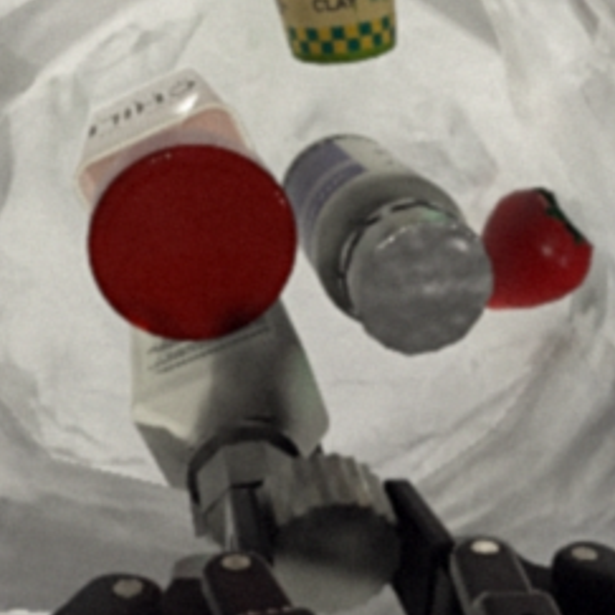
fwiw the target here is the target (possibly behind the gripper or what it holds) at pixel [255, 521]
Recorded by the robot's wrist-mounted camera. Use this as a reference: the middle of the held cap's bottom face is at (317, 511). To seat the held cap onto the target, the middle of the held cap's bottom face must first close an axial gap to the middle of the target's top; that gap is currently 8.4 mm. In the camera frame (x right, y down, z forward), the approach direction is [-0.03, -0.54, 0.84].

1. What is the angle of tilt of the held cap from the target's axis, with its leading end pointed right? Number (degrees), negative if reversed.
1
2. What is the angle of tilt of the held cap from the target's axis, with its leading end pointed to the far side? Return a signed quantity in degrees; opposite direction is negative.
6
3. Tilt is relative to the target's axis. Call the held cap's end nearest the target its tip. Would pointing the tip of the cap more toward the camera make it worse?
No
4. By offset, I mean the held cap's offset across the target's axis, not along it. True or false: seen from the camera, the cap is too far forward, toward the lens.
True
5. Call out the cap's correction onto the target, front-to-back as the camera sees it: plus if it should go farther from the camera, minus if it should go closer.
+5.5 mm
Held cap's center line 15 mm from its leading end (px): (329, 551)
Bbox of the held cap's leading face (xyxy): [247, 451, 385, 565]
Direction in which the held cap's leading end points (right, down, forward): [0.02, -0.46, 0.89]
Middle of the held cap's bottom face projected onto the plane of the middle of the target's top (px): (310, 489)
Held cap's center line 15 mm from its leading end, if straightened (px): (331, 556)
